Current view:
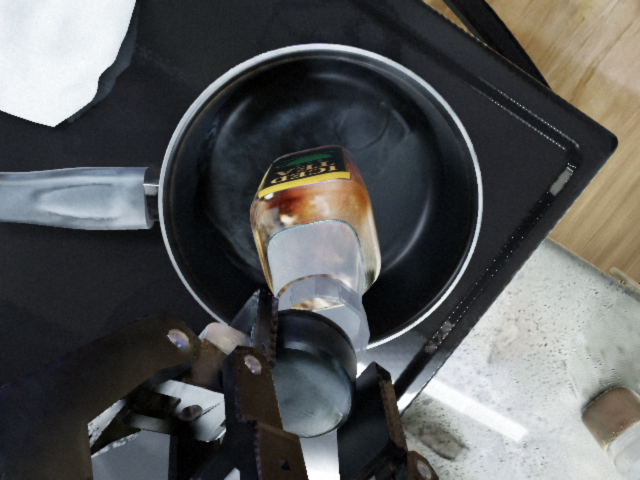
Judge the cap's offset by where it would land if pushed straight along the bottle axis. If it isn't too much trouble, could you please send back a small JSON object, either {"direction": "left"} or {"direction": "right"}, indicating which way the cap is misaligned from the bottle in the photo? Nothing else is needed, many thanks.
{"direction": "left"}
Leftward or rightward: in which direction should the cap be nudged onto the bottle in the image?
Rightward
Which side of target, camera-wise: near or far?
Far.
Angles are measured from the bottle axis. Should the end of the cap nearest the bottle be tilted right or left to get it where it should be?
left
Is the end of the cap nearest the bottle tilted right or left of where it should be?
right
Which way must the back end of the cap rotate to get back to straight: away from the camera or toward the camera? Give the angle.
Toward the camera, 6°
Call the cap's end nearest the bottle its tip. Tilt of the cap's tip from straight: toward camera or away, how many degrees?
Toward, 6°
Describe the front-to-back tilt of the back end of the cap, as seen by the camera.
Leaning away from the camera
